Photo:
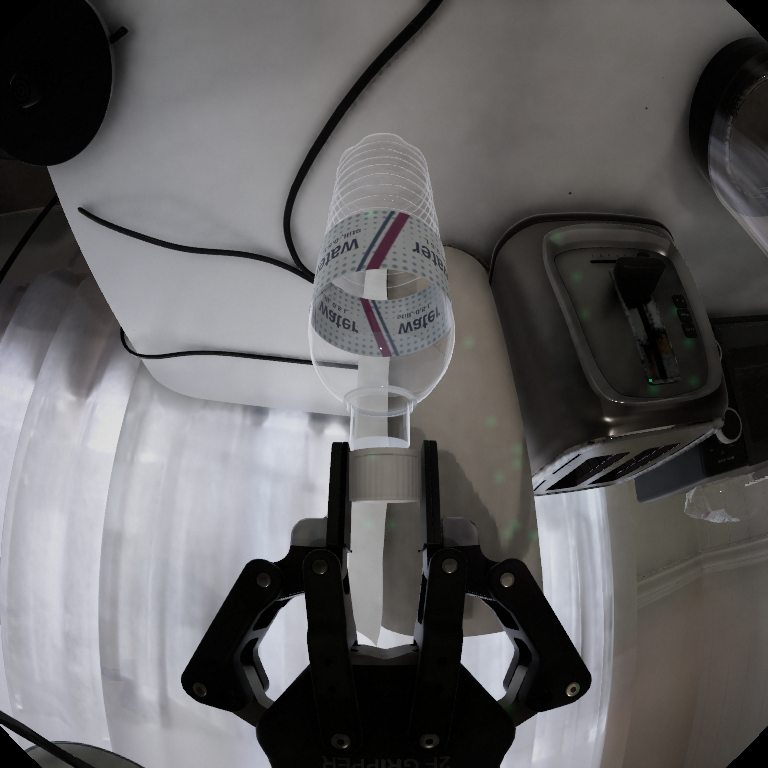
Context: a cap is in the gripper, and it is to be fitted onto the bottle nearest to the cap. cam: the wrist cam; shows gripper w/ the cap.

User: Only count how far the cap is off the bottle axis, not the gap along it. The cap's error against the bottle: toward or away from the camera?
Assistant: Away
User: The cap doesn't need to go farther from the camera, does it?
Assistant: No, it doesn't.
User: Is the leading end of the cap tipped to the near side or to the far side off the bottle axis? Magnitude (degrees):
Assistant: 5° to the near side
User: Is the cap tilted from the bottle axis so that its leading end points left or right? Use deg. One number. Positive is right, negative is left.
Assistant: -1
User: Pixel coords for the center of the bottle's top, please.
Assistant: [379, 445]
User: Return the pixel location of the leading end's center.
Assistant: [384, 454]
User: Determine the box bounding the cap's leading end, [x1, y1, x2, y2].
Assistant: [348, 447, 420, 459]
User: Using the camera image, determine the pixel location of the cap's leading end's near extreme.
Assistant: [385, 447]
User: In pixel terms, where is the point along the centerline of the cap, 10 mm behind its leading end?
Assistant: [384, 480]
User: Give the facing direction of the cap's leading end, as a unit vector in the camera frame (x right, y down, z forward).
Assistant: [-0.01, -0.93, 0.37]
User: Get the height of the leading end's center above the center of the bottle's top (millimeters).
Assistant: 2
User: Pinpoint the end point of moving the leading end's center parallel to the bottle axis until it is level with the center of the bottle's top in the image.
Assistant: [384, 449]
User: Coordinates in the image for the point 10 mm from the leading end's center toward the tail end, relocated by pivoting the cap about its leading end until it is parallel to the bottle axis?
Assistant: [384, 479]
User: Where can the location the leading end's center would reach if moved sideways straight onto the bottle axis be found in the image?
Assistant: [379, 450]
